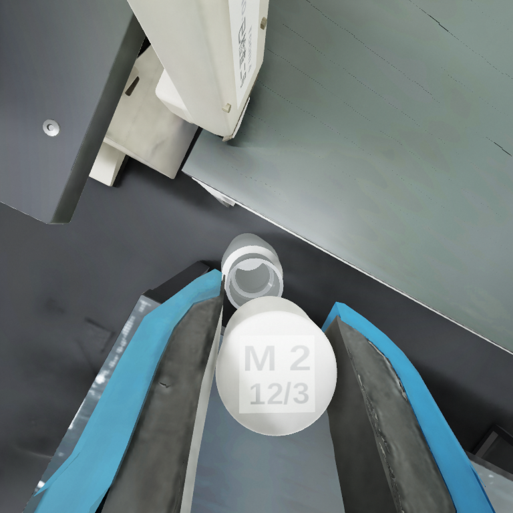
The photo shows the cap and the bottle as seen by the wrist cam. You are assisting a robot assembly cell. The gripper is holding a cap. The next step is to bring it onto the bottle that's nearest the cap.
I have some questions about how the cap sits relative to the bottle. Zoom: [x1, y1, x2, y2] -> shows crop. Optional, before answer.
[170, 240, 390, 460]
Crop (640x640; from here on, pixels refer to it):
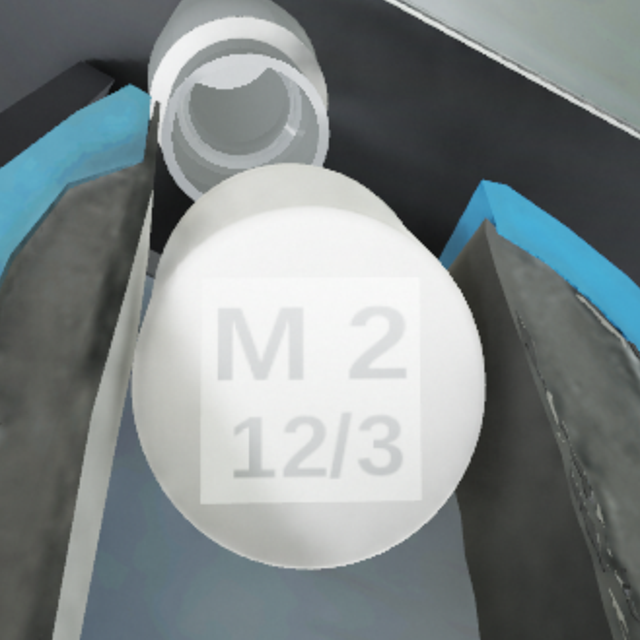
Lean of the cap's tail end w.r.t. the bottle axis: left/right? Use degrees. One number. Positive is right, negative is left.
0
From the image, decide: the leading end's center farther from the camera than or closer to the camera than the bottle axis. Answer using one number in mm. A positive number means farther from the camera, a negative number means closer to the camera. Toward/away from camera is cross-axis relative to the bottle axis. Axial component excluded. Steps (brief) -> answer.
Leading end at (289, 299), bottle at (245, 136)
Gap along the axis ≈ 36.2 mm
Pushed straight on, it lands at (267, 204)
Its miss has a component of 71.0 px farther from the camera
Scale that way ≈ 4.54 px/mm
Offset = 71.0 / 4.54 = 15.6 mm
Answer: +15.6
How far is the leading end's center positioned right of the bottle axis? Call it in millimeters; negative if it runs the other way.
+1.2
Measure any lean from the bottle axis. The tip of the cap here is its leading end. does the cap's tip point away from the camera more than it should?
yes
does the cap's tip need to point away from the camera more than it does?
no
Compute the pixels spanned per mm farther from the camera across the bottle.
4.6
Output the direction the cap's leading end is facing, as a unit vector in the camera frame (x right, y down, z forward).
[-0.03, 0.05, 1.00]
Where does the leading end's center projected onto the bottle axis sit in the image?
(260, 207)
